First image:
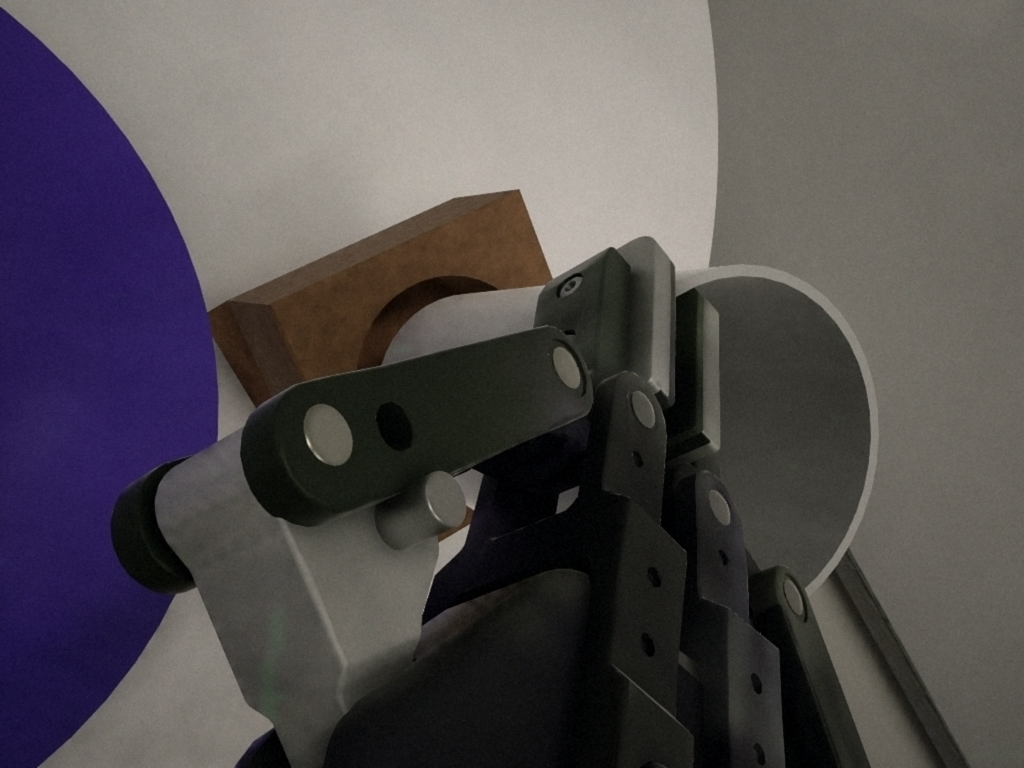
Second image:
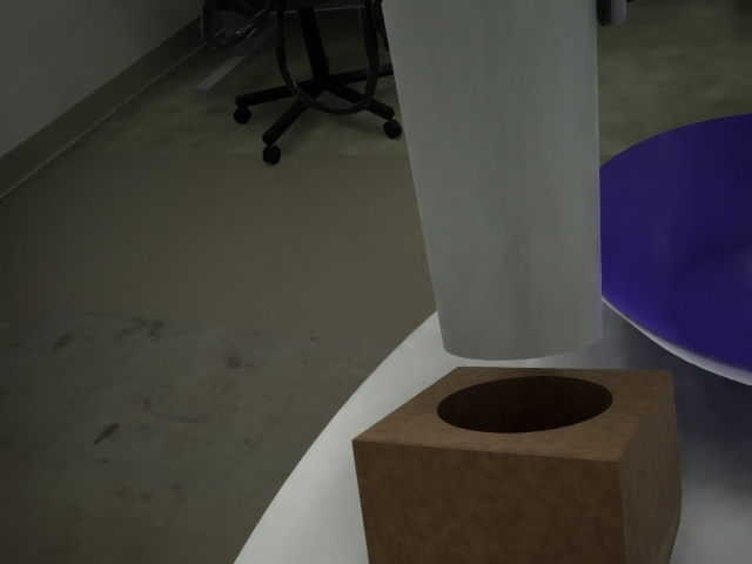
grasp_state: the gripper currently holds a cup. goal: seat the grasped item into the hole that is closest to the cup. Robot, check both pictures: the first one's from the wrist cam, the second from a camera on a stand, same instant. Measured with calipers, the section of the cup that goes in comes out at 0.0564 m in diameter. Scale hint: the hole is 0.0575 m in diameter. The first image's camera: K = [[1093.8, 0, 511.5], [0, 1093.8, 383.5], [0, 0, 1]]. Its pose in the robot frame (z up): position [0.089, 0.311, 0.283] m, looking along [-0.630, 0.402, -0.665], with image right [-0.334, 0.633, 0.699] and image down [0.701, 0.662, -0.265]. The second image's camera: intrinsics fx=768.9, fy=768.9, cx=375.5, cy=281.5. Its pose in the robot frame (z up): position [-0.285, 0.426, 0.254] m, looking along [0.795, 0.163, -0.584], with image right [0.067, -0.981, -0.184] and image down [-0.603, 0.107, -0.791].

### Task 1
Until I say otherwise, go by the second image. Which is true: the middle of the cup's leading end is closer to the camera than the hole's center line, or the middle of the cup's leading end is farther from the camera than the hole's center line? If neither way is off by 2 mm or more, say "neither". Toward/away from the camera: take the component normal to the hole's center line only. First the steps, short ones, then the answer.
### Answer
The second image: leading end at (521, 339), hole at (522, 401)
The first image: leading end at (469, 391), hole at (452, 377)
Let g be the gap along the axis, d the offset away from the second image's camera, and s the offset to the right in the second image
s ≈ 1.7 mm
In the second image it looks 20.5 mm out along the axis: 0.95 g + 0.31 d = 20.5
In the first image it looks 2.8 mm across the axis (down is positive): 0.85 d - 0.52 s = 2.8
Solving: g = 20.2 mm, d = 4.3 mm
So: Farther
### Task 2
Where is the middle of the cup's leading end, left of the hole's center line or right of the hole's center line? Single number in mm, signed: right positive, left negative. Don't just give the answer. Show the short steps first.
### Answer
Leading end at (521, 339), hole at (522, 401)
Gap along the axis ≈ 20.2 mm
Pushed straight in, it lands at (527, 397)
Its miss has a component of 5.1 px right
Scale that way ≈ 3.04 px/mm
Offset = 5.1 / 3.04 = 1.7 mm
So: +1.7
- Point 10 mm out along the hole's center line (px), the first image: (467, 380)
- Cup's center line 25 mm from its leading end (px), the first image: (512, 401)
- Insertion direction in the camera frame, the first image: [-0.46, -0.09, 0.88]
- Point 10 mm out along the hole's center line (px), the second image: (519, 372)
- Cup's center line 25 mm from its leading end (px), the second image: (513, 265)
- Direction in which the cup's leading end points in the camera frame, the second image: [0.12, 0.98, 0.14]
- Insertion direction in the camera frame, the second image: [0.13, 0.98, 0.14]
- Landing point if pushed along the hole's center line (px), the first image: (438, 384)
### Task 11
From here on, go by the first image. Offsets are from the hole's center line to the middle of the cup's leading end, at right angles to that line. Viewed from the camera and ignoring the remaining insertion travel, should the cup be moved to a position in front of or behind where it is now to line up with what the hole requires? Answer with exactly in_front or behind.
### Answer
behind
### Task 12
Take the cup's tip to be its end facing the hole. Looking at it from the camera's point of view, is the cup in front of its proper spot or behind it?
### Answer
front
